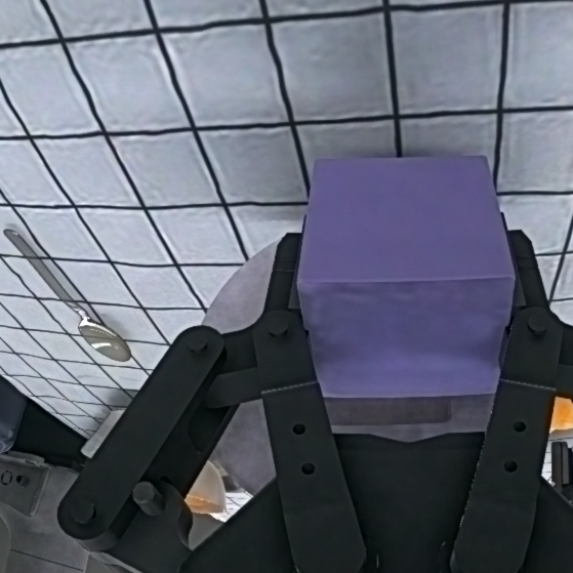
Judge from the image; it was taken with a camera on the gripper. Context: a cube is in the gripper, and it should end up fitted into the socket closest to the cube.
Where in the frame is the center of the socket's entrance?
(364, 353)

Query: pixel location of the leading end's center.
(405, 334)

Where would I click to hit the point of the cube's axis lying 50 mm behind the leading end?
(407, 209)

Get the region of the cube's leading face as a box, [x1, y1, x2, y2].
[314, 276, 498, 398]

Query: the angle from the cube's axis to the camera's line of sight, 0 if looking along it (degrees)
38°

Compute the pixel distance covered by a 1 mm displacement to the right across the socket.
3.2

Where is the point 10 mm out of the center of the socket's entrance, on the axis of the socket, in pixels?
(360, 339)

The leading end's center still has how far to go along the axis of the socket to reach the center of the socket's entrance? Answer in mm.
12.3 mm

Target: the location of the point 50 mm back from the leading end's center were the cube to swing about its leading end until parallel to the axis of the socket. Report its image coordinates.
(395, 241)

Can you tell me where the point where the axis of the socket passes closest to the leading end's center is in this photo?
(360, 336)

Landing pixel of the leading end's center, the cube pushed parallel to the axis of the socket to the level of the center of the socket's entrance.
(407, 351)

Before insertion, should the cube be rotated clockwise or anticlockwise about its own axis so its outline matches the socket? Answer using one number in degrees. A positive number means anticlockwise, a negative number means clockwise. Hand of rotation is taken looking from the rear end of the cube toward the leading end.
-1

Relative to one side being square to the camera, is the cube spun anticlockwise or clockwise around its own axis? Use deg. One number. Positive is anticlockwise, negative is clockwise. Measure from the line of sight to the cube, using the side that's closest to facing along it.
2

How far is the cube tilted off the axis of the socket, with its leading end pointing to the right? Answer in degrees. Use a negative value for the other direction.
-5

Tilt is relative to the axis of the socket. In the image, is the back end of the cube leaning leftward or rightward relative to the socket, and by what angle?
Rightward, 5°

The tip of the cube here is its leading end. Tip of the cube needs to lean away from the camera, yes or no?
Yes

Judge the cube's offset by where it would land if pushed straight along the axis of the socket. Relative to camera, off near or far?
Near
